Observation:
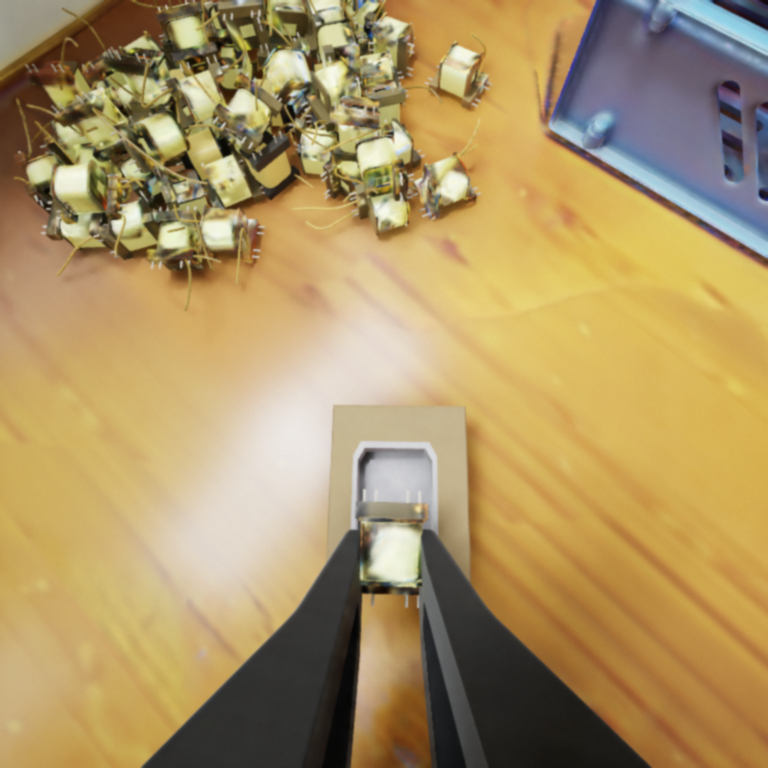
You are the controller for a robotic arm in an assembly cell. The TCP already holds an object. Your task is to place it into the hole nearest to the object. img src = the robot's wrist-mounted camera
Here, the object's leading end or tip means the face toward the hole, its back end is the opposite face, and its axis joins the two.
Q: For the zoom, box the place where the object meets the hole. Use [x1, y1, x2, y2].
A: [310, 390, 610, 690]
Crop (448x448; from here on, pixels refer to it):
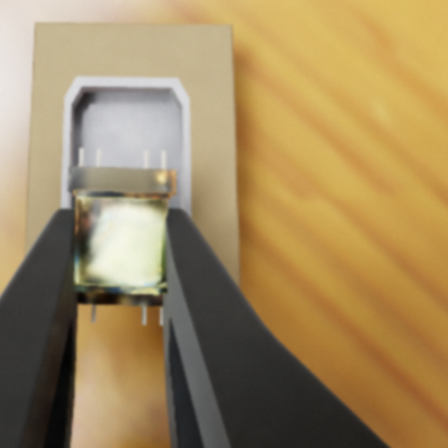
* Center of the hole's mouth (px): (126, 166)
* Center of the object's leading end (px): (120, 233)
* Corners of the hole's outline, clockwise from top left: (71, 86), (182, 87), (184, 251), (66, 249)
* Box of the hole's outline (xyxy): [66, 86, 184, 251]
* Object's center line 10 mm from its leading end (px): (120, 238)
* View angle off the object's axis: 5 degrees
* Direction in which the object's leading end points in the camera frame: [0.01, 0.25, 0.97]

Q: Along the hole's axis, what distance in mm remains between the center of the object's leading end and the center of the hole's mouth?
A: Can't tell exactly from nearly end-on: probably 15 to 30 mm. A side view would help.
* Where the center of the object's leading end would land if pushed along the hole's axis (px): (121, 225)
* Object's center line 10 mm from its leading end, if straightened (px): (120, 237)

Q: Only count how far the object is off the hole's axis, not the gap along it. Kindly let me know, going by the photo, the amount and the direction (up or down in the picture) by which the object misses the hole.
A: Down, 11 mm

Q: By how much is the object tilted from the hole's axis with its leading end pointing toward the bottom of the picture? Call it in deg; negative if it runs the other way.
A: -1

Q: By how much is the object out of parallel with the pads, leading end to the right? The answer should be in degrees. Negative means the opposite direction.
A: 1

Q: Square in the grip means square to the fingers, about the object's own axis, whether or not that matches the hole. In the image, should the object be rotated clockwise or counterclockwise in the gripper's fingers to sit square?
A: counterclockwise

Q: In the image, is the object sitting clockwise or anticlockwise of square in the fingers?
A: clockwise
